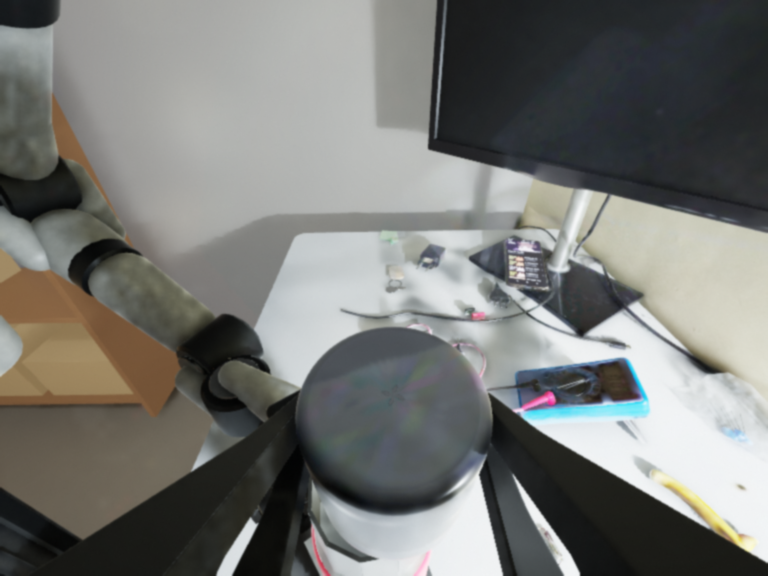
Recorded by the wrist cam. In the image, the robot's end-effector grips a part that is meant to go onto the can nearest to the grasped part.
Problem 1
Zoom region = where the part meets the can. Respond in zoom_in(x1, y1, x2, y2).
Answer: zoom_in(270, 296, 550, 576)
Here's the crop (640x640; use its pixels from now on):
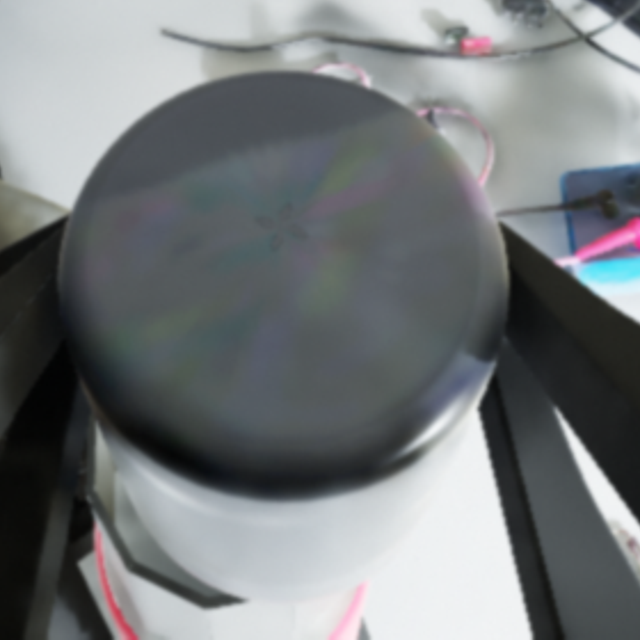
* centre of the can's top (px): (231, 424)
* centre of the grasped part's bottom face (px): (280, 390)
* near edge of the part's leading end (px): (293, 604)
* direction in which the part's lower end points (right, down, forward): [0.02, 0.74, 0.67]
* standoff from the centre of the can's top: 5 mm
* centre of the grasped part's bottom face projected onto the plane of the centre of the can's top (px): (280, 406)
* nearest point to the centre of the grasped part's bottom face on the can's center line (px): (229, 408)

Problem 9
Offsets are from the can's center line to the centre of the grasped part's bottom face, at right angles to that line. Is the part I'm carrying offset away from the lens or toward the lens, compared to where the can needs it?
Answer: It's offset away from the lens.

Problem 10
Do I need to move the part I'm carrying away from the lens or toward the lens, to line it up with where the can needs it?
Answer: I need to move it toward the lens.

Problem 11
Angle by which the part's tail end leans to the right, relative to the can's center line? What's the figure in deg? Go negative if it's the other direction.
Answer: 0

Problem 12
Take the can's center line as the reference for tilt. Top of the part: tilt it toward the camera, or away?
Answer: Away

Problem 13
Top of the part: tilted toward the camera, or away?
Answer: Toward

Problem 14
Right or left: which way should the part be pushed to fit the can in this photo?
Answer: It should be pushed to the left.
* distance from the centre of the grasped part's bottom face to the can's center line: 9 mm
